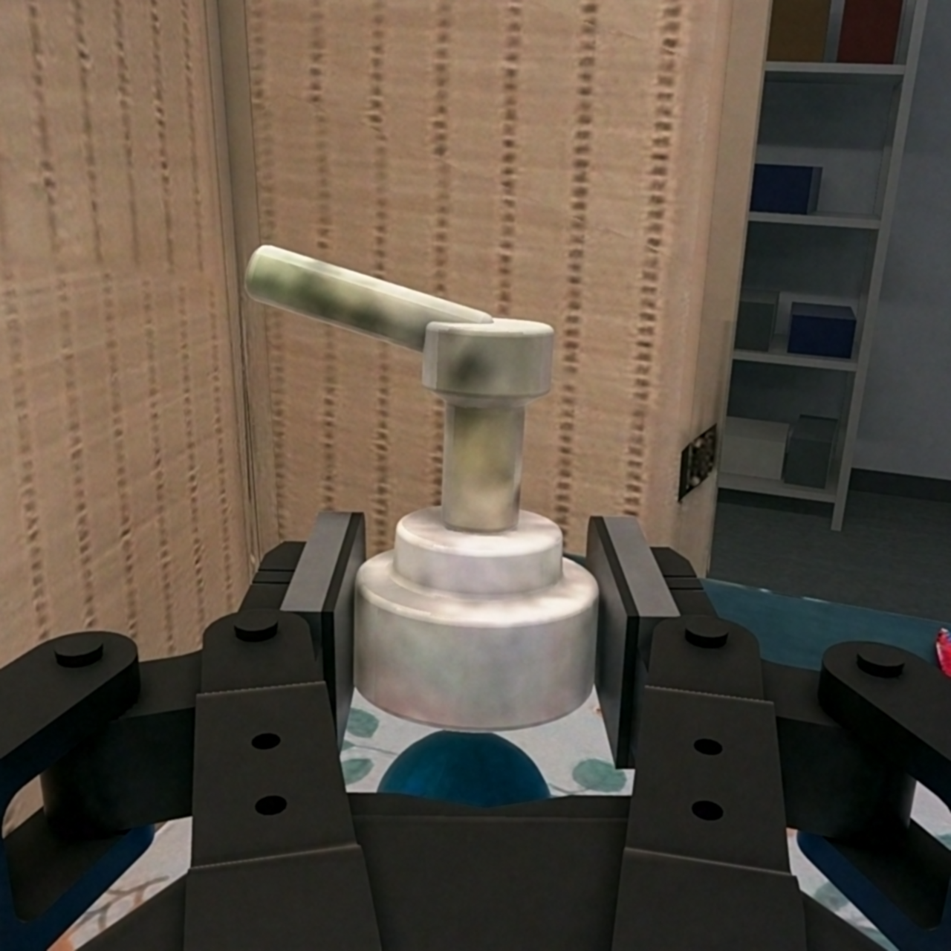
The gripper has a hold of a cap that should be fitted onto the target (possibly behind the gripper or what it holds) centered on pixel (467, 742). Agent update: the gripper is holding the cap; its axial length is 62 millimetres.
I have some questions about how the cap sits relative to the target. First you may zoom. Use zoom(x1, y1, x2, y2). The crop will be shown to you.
zoom(220, 420, 710, 910)
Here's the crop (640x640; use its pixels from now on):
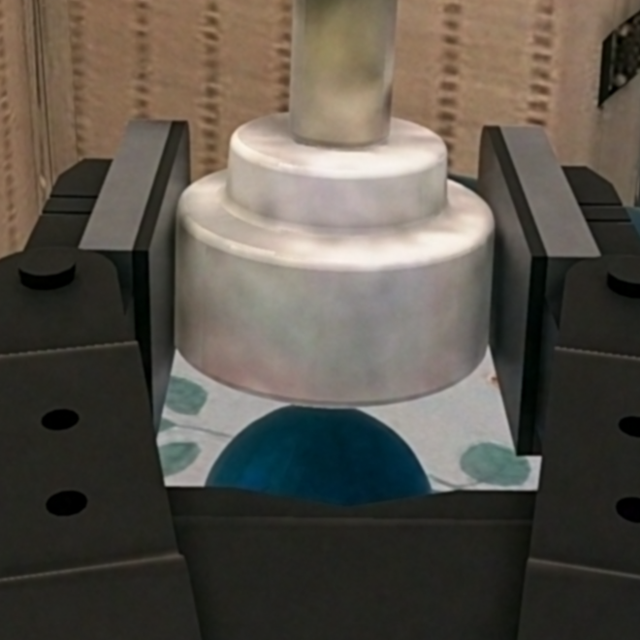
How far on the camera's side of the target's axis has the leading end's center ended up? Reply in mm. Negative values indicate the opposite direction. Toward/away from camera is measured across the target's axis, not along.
4.4
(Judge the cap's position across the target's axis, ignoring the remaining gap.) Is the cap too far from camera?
No
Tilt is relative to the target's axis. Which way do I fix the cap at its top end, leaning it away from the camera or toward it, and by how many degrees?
Toward the camera, 4°
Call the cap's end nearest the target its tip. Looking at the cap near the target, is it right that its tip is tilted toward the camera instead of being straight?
Yes
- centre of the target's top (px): (323, 421)
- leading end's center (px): (329, 338)
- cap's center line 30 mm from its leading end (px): (342, 85)
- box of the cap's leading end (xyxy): [171, 278, 487, 412]
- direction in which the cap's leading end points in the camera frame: [-0.05, 0.97, 0.23]
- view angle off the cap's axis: 66 deg
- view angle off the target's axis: 58 deg
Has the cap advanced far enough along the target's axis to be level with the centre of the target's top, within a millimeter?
no
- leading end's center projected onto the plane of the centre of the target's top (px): (323, 441)
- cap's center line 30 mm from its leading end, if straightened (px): (343, 90)
